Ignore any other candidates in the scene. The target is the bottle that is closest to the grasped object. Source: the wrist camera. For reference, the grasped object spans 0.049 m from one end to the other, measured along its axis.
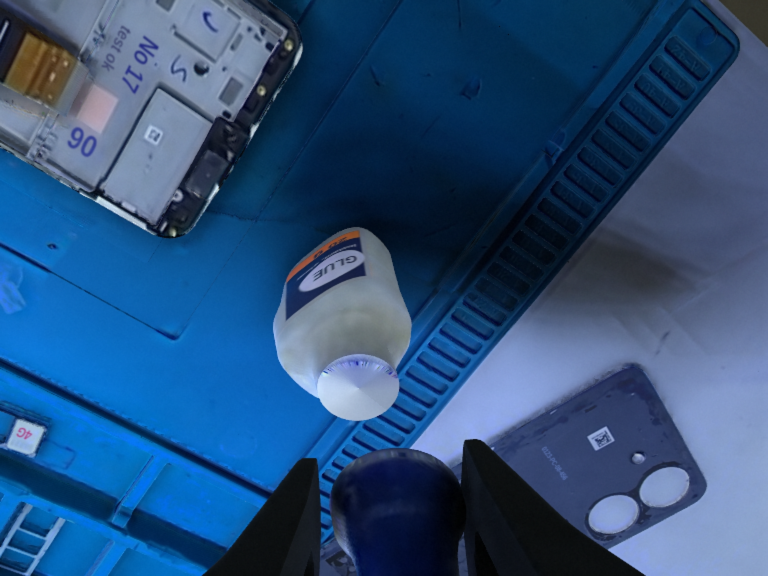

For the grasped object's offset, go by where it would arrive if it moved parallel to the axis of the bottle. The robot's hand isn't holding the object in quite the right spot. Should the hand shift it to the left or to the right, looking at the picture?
It should shift it to the left.

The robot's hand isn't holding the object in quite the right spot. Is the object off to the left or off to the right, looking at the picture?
It's off to the right.

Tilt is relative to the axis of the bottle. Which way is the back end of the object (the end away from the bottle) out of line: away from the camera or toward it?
Toward it

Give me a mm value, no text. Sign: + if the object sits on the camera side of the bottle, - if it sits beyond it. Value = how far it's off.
-3
